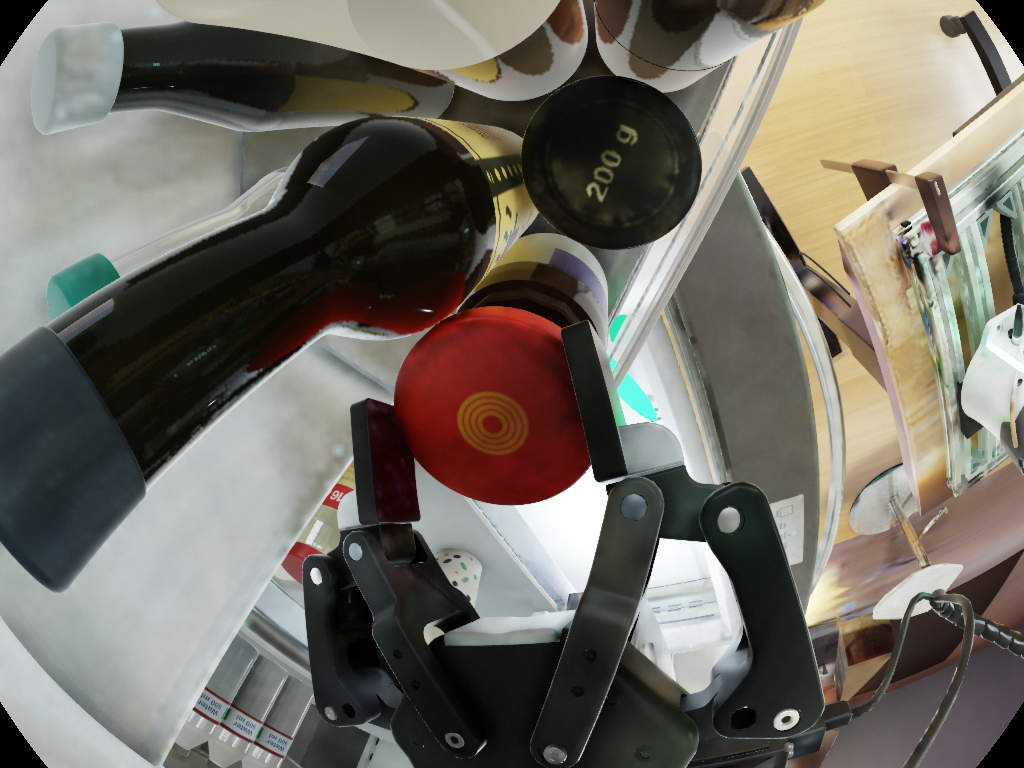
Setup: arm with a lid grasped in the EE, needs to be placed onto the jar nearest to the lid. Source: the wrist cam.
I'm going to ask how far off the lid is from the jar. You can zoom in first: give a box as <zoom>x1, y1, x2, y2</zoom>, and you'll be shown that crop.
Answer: <zoom>350, 200, 700, 550</zoom>
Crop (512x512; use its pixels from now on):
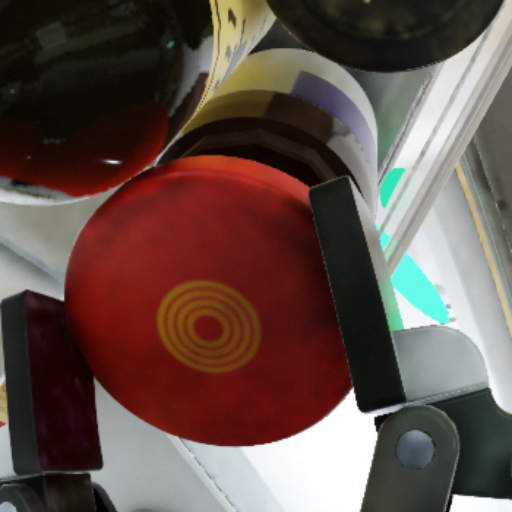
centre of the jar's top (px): [247, 238]
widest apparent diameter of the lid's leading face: 298 px
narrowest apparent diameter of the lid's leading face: 258 px
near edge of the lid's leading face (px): [278, 168]
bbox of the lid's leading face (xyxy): [81, 154, 373, 421]
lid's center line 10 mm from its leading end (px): [209, 326]
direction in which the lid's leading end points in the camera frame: [0.19, -0.42, 0.89]
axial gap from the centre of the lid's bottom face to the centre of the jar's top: 0.0375 m
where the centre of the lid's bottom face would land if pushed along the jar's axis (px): [254, 222]
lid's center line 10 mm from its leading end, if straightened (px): [208, 330]
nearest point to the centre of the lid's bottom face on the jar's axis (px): [211, 321]
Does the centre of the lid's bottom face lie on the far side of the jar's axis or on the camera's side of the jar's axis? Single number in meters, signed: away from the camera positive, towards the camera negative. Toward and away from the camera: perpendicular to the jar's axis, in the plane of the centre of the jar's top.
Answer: -0.0056
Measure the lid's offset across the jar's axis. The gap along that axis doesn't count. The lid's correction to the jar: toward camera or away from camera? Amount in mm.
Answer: Away from camera, 5.6 mm.
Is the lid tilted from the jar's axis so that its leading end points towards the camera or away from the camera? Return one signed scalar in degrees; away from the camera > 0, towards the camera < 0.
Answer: 7
